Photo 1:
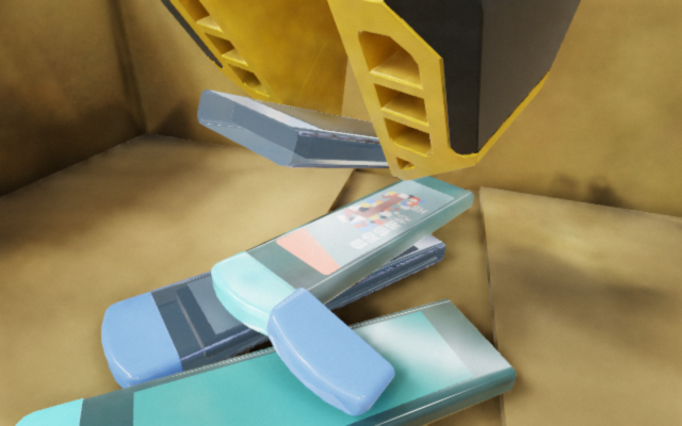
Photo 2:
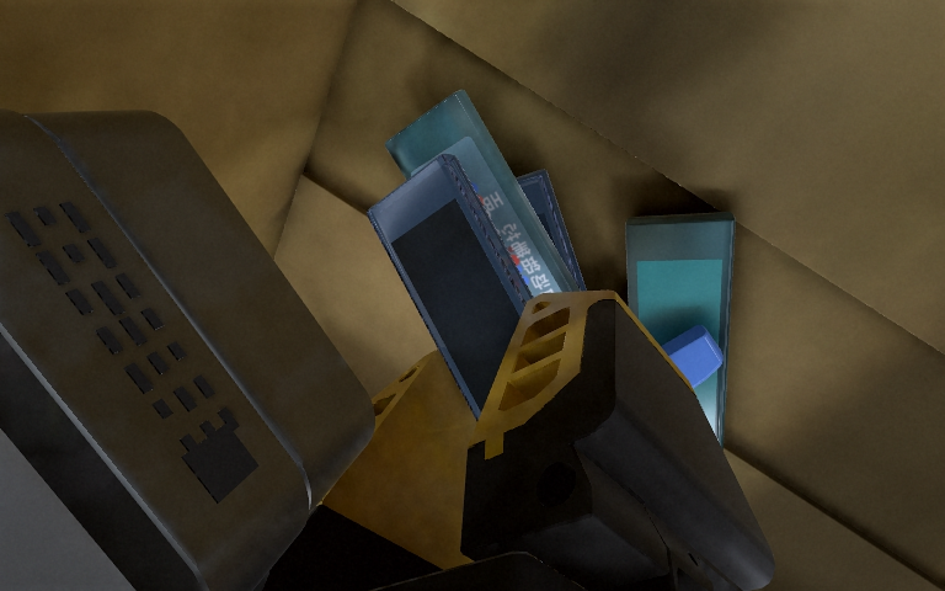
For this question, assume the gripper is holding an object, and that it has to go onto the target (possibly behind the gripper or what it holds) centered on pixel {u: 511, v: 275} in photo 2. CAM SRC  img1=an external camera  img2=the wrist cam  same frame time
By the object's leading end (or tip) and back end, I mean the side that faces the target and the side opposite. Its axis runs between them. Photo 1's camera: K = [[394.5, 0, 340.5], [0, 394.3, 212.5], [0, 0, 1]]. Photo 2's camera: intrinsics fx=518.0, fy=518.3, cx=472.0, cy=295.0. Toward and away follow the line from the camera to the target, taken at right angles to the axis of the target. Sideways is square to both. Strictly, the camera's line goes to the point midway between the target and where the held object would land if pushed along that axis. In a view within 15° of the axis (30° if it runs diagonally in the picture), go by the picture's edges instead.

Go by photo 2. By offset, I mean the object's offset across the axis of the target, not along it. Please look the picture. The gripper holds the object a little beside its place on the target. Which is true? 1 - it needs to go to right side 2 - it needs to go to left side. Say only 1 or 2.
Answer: 2
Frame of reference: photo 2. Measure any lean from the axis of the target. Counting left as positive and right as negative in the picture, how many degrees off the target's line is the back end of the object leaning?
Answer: 13°
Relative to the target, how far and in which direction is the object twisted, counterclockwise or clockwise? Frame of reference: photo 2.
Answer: It's twisted 4° counterclockwise.
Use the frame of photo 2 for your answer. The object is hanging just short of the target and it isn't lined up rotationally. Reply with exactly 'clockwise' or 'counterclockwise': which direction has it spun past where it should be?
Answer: counterclockwise
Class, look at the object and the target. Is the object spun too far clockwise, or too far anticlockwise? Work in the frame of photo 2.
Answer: anticlockwise
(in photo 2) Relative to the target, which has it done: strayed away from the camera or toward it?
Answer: away
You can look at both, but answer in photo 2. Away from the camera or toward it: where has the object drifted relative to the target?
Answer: Away from it
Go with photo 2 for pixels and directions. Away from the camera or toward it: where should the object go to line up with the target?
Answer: Toward it
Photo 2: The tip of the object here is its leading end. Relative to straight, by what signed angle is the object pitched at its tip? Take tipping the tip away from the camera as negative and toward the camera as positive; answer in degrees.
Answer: -12°
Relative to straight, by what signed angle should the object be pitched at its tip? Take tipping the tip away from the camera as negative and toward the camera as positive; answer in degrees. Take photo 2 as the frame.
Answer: +12°
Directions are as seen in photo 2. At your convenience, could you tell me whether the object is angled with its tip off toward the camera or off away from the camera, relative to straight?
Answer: Away
